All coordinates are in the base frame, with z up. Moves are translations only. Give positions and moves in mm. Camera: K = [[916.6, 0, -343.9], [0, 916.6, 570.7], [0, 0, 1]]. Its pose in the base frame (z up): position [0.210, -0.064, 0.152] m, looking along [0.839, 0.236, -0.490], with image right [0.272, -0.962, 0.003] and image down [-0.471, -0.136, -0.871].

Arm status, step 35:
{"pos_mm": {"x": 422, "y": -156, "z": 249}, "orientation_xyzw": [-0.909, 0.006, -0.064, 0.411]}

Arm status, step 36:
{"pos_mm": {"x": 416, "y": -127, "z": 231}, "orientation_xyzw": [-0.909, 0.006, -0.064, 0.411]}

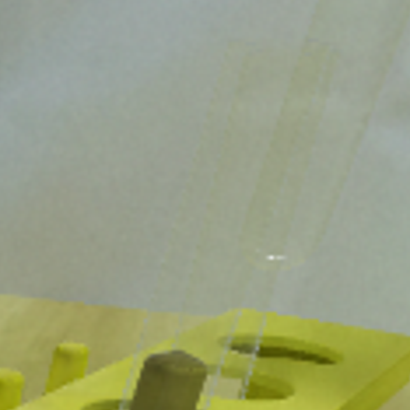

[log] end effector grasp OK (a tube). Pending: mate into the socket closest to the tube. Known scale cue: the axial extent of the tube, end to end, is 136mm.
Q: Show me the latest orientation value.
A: [-0.909, 0.006, -0.064, 0.411]

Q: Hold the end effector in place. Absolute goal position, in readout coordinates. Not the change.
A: {"x": 416, "y": -127, "z": 231}
